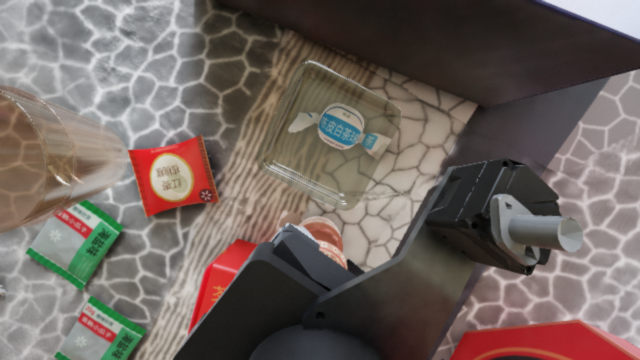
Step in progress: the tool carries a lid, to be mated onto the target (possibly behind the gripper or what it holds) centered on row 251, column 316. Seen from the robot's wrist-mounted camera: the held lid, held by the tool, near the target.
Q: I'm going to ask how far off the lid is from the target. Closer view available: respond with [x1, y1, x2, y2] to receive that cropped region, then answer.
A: [260, 190, 370, 300]
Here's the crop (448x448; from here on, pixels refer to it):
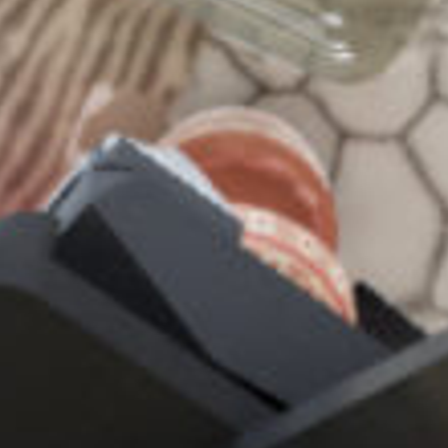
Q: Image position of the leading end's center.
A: (230,307)
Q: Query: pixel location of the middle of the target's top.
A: (230,248)
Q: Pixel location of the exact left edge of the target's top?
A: (134,244)
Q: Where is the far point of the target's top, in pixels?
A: (226,339)
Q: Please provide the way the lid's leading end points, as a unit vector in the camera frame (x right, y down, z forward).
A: [0.11, -0.36, 0.93]
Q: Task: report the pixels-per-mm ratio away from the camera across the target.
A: 4.7
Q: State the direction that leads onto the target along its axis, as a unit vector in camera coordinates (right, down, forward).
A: [0.01, -0.12, 0.99]
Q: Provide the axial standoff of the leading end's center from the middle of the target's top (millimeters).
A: 23
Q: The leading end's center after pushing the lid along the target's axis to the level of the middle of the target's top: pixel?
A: (232,256)
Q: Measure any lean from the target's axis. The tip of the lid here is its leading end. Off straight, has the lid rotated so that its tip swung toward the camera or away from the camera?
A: Toward the camera
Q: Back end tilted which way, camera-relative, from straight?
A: Away from the camera.
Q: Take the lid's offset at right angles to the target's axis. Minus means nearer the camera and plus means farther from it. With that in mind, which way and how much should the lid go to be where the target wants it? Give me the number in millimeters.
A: -2 mm
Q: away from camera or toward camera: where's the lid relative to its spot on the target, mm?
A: away from camera, 2 mm
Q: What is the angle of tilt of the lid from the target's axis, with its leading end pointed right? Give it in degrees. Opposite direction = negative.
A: 5.6
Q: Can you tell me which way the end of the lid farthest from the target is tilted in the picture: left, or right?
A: Left
